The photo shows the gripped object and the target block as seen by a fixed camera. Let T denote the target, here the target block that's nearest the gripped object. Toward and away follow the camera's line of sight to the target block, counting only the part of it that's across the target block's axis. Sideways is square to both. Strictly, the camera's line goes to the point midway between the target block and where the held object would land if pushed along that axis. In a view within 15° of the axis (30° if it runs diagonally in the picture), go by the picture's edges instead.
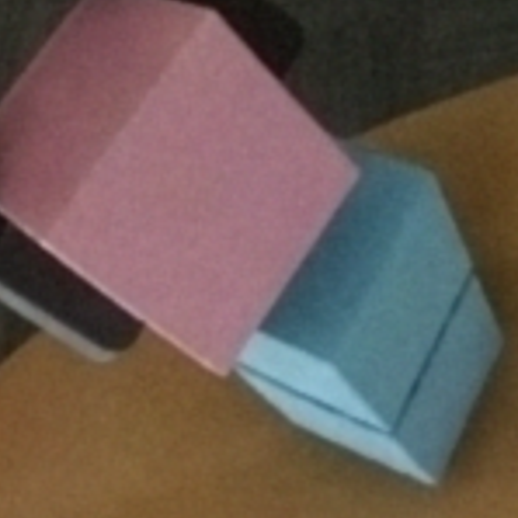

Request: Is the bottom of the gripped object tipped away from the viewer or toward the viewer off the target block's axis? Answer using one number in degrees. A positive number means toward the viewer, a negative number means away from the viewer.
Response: 18
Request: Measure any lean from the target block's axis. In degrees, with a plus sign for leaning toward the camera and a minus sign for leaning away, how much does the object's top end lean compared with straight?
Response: -18°
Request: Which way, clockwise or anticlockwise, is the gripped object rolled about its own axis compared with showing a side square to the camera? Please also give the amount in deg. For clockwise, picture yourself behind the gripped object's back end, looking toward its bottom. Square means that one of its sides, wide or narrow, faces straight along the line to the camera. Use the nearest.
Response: anticlockwise, 8°
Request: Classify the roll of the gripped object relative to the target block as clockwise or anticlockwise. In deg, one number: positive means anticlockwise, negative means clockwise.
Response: -7
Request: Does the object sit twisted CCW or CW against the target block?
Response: It sits twisted 7° CW.
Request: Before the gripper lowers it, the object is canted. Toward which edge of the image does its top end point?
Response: Left
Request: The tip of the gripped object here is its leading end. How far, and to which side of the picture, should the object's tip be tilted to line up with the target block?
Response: 9° to the left
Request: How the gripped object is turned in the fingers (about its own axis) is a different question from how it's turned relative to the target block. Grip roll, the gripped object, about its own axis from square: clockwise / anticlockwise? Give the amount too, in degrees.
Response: clockwise, 8°
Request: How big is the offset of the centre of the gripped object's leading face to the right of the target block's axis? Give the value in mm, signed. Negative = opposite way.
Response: -7
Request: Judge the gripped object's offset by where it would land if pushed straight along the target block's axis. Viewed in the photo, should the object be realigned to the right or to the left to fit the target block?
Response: Right
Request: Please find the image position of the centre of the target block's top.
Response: [288, 225]
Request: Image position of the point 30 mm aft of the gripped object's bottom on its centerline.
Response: [69, 94]
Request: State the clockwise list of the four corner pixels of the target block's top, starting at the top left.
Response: [257, 102], [436, 169], [329, 368], [147, 279]
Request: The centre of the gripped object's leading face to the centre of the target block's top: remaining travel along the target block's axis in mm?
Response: 7 mm
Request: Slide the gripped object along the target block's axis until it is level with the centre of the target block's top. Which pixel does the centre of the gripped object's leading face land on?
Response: [247, 262]
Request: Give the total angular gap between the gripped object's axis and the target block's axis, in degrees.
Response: 20°
